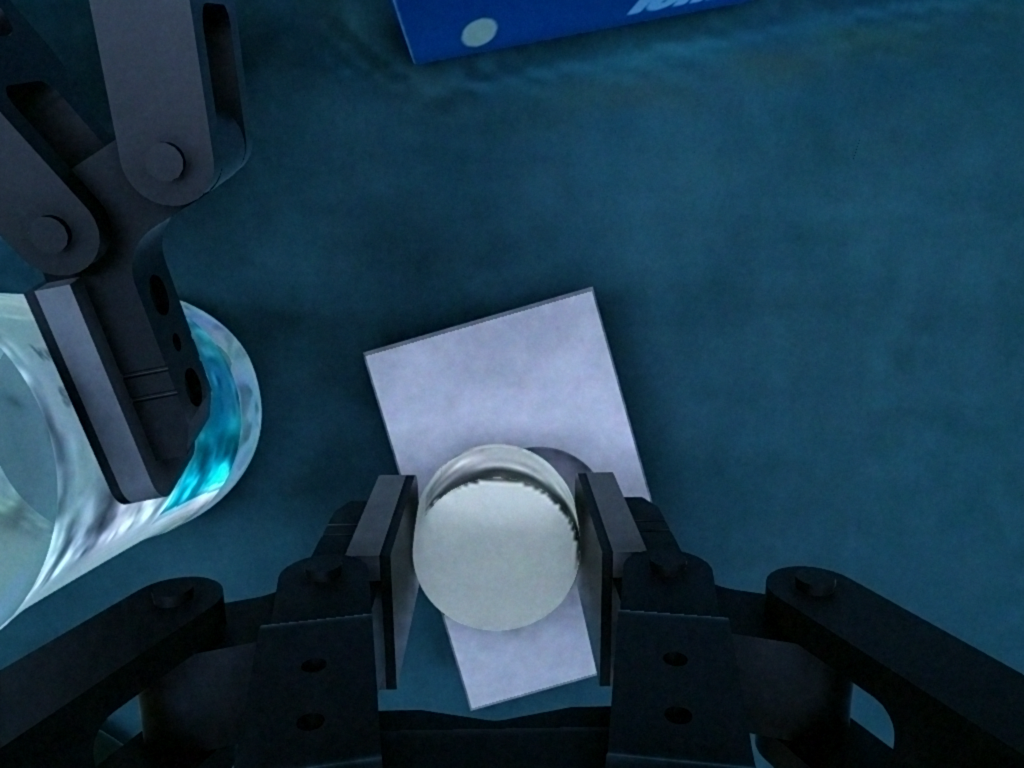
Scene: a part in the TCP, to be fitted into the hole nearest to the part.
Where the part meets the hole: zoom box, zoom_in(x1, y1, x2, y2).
zoom_in(310, 280, 690, 660)
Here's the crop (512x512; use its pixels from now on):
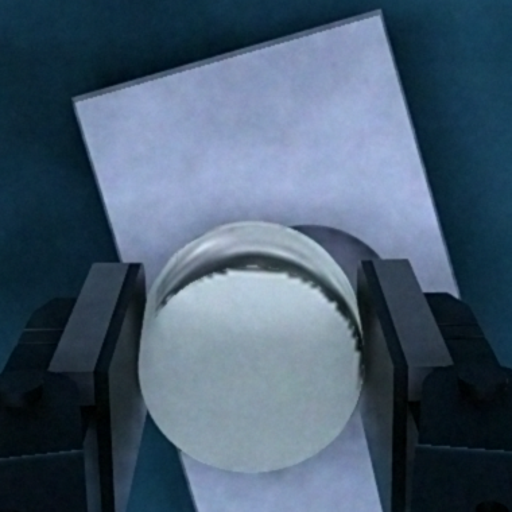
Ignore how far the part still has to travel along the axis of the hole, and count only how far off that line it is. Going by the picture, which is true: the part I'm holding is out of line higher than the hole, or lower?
higher
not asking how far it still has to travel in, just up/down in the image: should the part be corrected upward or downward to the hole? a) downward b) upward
a
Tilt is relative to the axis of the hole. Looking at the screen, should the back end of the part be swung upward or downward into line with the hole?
upward
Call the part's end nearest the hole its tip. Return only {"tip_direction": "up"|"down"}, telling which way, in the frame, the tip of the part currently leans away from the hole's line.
{"tip_direction": "up"}
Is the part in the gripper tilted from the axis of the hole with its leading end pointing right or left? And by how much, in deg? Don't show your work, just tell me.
0.8 degrees left
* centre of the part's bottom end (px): (251, 317)
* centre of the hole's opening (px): (308, 318)
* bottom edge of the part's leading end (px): (251, 410)
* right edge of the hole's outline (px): (403, 318)
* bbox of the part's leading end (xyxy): [149, 220, 352, 410]
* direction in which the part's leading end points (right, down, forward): [-0.02, -0.23, 0.97]
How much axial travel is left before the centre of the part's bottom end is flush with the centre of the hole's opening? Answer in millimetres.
Can't tell exactly from nearly end-on: roughly 27 to 48 mm. A side view would settle it.
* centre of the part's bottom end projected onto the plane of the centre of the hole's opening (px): (252, 276)
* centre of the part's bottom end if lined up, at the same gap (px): (316, 367)
